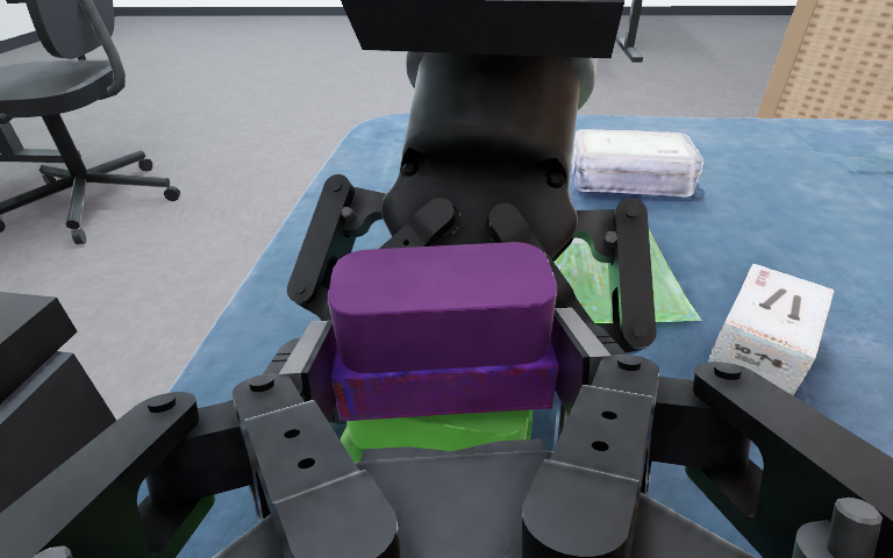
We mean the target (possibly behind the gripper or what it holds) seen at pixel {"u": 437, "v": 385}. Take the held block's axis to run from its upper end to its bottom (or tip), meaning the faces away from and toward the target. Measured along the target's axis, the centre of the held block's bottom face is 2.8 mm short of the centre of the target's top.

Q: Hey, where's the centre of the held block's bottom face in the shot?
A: [444, 375]

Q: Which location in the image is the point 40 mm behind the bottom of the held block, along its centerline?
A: [441, 279]

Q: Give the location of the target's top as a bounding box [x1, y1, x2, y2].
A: [343, 346, 533, 434]

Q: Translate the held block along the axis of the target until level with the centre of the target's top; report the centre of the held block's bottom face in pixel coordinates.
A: [445, 381]

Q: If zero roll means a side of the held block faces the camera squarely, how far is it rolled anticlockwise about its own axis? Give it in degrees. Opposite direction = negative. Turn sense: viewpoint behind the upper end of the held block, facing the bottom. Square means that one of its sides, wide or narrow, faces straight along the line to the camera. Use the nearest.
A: 1

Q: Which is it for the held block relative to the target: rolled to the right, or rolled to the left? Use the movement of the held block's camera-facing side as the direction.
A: right

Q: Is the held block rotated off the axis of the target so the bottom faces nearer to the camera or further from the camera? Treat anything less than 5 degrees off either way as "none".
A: none
